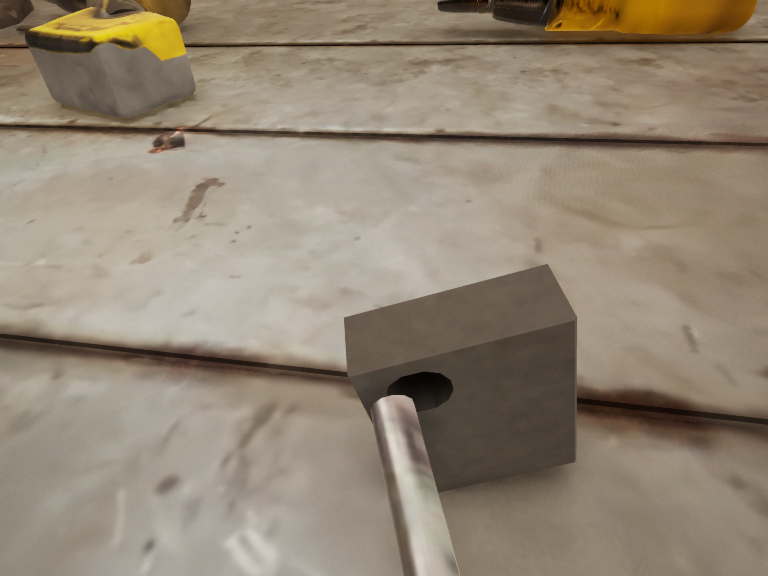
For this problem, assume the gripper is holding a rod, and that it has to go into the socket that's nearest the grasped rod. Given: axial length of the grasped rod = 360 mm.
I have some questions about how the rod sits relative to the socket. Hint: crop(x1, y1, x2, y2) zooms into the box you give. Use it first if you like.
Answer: crop(290, 310, 500, 520)
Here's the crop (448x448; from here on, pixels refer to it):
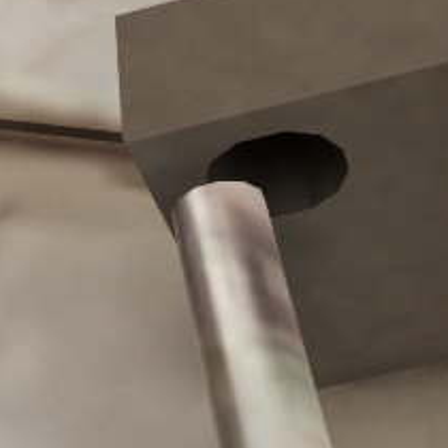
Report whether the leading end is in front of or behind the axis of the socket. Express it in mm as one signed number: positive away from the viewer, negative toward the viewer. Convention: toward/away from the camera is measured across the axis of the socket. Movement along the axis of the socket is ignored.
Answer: -4.2
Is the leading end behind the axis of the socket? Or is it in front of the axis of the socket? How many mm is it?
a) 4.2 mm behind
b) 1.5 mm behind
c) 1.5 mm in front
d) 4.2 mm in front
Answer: d
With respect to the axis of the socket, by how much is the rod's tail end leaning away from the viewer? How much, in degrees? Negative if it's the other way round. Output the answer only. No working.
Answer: +4
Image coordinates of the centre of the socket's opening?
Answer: (276, 177)
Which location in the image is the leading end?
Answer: (218, 205)
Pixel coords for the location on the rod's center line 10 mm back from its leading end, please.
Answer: (233, 300)
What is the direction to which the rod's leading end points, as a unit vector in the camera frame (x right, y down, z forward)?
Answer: [-0.12, -0.71, 0.69]
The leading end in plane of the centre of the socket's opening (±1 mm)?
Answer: no
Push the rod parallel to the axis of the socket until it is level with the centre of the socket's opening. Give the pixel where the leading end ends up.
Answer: (212, 162)
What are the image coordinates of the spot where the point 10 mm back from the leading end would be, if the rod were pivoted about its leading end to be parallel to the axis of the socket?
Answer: (231, 297)
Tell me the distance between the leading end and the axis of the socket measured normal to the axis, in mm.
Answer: 7.5 mm
